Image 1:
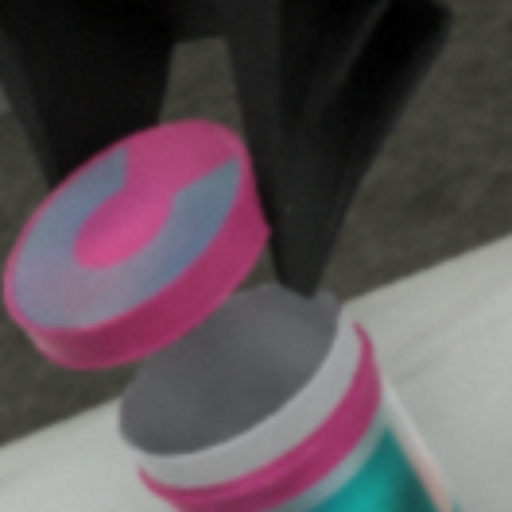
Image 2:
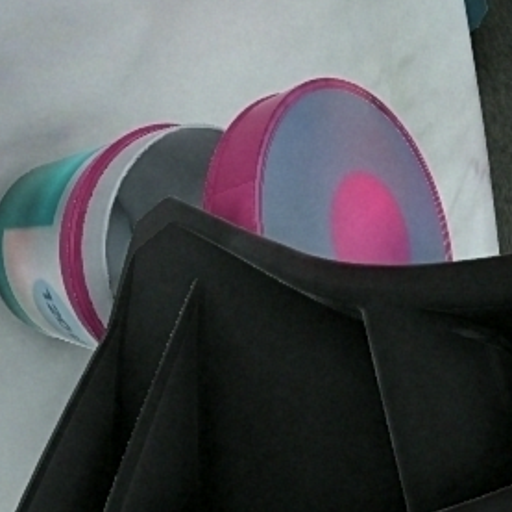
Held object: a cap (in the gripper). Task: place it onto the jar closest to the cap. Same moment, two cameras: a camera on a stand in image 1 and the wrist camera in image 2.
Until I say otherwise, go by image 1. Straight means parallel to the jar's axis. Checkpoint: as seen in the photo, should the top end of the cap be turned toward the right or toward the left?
right
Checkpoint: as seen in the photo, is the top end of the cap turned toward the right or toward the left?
left
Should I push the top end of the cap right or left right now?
Right
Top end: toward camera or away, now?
toward
